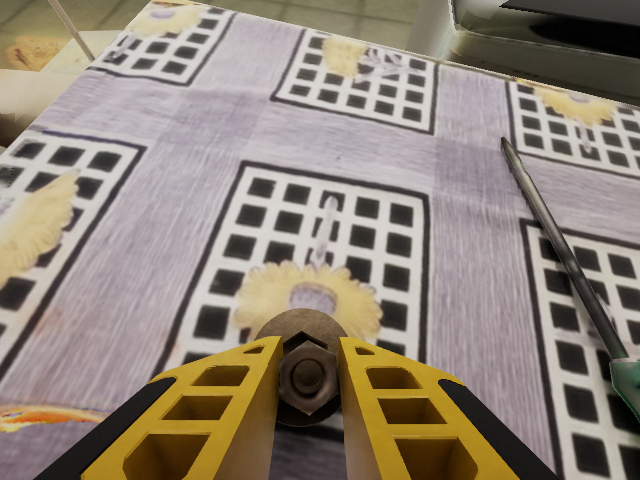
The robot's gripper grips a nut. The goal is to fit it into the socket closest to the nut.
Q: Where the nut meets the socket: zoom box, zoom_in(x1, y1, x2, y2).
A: zoom_in(230, 300, 410, 480)
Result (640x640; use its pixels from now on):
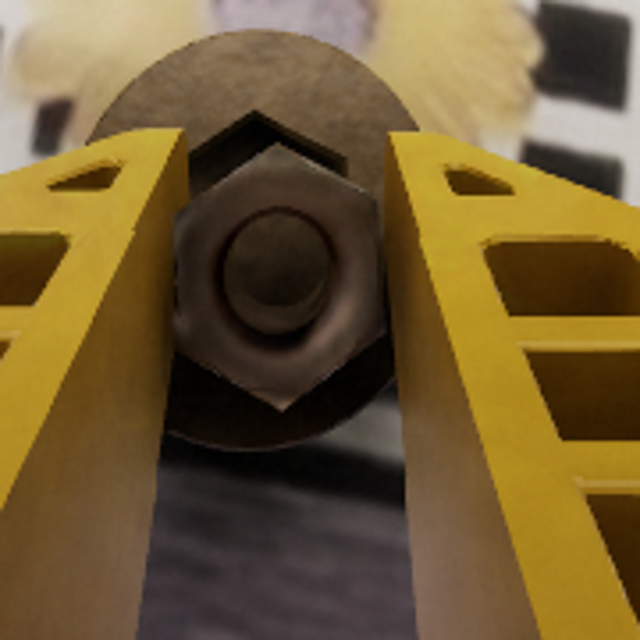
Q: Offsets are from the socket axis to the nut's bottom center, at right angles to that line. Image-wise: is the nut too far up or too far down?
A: Too far down
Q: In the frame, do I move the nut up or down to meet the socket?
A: up
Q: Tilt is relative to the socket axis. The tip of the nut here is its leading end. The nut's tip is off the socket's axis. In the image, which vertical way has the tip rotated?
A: Up
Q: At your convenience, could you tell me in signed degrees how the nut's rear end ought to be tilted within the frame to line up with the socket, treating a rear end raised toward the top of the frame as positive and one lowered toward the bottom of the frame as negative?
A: +7°
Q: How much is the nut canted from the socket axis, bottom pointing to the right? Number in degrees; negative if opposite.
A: 2
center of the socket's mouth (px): (256, 221)
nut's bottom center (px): (280, 254)
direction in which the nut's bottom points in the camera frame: [-0.02, 0.32, 0.95]
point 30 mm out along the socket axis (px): (255, 212)
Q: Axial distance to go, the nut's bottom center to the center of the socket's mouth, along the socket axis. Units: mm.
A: Can't tell exactly when looking along the axis: about 0 to 9 mm. A side view would settle it.
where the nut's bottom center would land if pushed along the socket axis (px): (279, 253)
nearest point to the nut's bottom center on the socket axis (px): (256, 221)
